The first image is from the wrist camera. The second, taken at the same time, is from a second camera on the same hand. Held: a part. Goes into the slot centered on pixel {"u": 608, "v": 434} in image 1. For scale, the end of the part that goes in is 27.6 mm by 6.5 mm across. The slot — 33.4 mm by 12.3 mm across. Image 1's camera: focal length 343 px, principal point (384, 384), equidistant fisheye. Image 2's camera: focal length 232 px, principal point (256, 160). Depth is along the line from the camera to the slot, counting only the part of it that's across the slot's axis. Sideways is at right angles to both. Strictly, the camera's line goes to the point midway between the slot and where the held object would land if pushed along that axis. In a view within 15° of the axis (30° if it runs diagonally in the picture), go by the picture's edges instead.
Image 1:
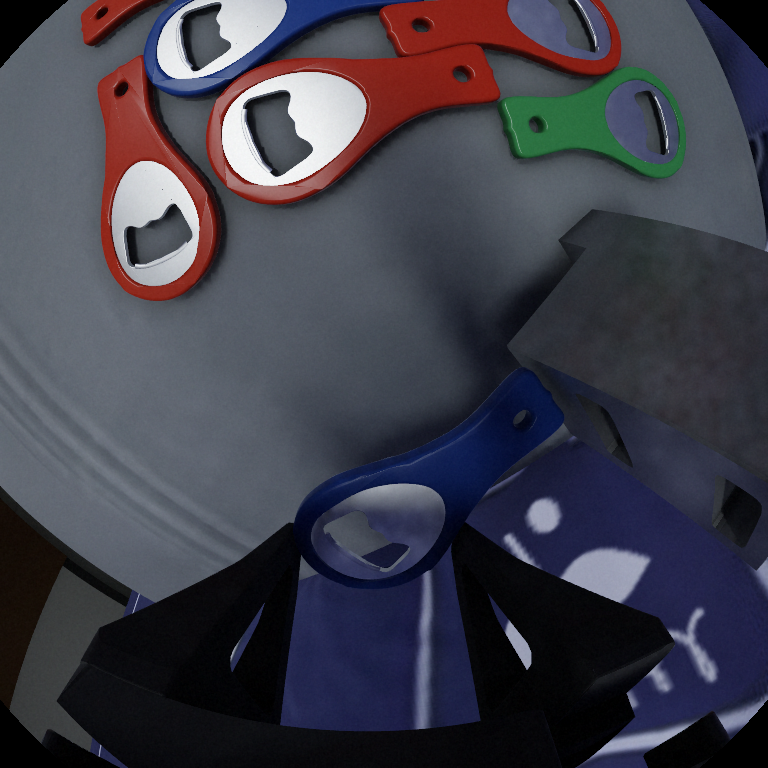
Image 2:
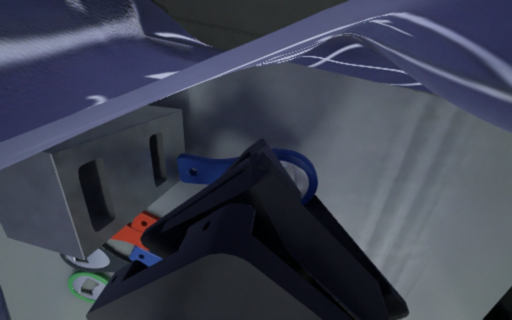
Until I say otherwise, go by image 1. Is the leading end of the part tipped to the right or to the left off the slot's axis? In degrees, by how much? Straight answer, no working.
right, 7 degrees

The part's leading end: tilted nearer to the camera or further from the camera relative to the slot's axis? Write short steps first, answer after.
If it were straight, the part would be seen about 77° from end-on
It's seen about 80° from end-on
Its back end leans 80 - 77 = 3° further from the camera, so its leading end points nearer to the camera
So: nearer

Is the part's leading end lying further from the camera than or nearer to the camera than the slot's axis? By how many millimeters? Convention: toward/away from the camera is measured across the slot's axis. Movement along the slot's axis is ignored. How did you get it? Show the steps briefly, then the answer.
Image 1: leading end at (548, 390), slot at (608, 434)
Image 2: leading end at (178, 167), slot at (158, 160)
Let g be the gap along the axis, d the offset away from image 1's camera, and s the offset to the right in image 1
s ≈ -21.6 mm
In image 1 it looks 1.4 mm out along the axis: 0.97 g + 0.25 d + 0.03 s = 1.4
In image 2 it looks 2.7 mm across the axis (down is positive): -0.98 d - 0.18 s = 2.7
Solving: g = 1.8 mm, d = 1.2 mm
So: further, 1.2 mm

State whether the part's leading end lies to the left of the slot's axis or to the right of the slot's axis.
left

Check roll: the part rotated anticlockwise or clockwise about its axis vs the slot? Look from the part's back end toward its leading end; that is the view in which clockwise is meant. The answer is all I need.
anticlockwise
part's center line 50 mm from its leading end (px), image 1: (419, 501)
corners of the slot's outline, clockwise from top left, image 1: (573, 391), (607, 409), (635, 470), (608, 452)
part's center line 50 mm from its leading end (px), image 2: (249, 177)
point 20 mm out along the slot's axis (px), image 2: (188, 165)
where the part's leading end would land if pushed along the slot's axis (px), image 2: (176, 167)
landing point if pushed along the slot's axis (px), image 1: (551, 385)

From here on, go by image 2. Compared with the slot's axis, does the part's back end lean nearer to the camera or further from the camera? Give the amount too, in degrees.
further, 7 degrees

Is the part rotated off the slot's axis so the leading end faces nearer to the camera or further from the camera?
nearer
